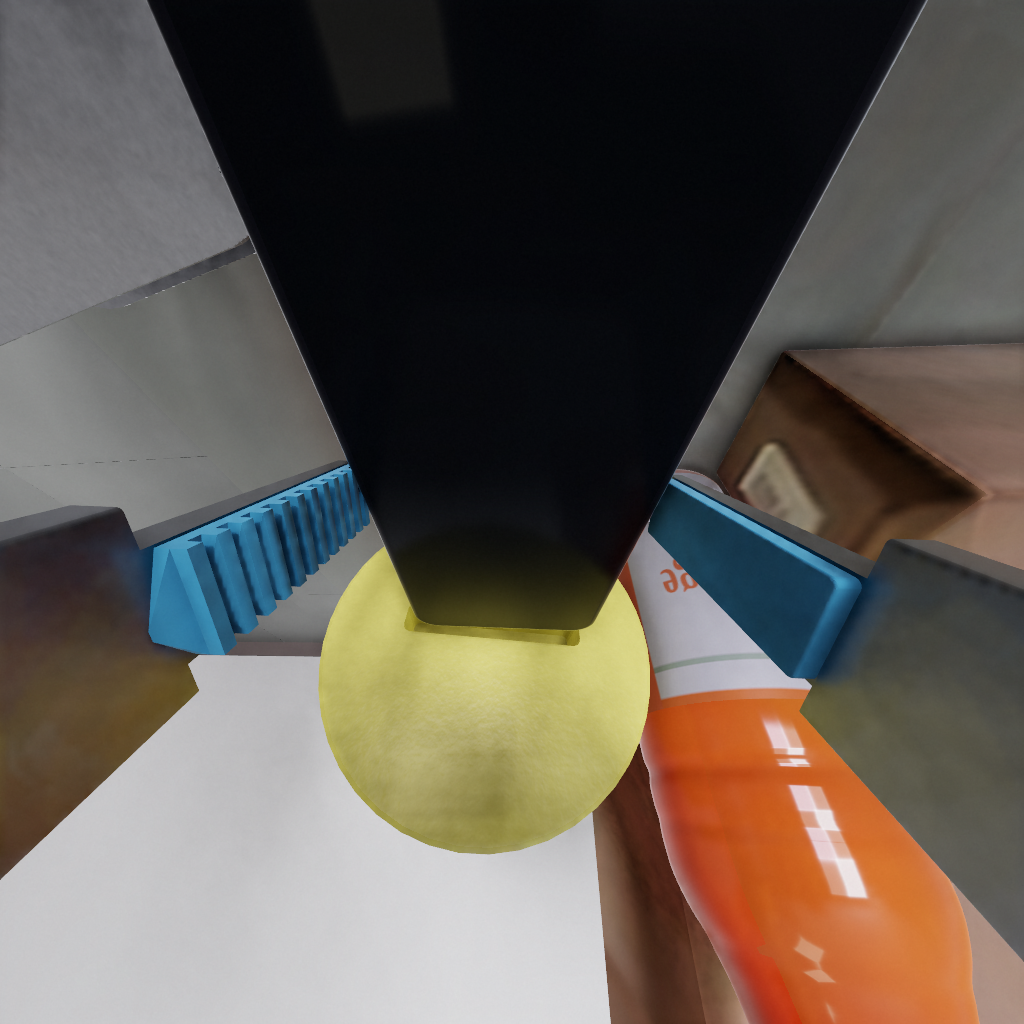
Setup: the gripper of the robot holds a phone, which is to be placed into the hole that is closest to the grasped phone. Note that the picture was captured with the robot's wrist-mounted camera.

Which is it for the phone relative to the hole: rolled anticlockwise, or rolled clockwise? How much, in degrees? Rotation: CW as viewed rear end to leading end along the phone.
anticlockwise, 1.3°
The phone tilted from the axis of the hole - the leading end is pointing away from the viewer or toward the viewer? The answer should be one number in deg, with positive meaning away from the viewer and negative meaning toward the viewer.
0.7
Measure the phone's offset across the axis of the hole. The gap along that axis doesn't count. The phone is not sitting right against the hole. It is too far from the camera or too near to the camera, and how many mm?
Too far from the camera, by 1.1 mm.
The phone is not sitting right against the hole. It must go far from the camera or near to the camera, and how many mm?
Near to the camera, by 1.1 mm.
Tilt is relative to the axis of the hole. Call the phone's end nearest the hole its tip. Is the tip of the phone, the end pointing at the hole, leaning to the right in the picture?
Yes
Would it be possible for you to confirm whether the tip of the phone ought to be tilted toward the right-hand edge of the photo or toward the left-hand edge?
It ought to be tilted toward the left-hand edge.
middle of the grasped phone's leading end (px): [504, 619]
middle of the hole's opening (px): [493, 624]
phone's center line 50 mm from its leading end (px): [507, 555]
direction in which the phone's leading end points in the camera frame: [-0.03, 0.68, 0.73]
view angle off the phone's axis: 24.1°
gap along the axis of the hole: 5.0 mm
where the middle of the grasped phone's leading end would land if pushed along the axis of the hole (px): [503, 623]
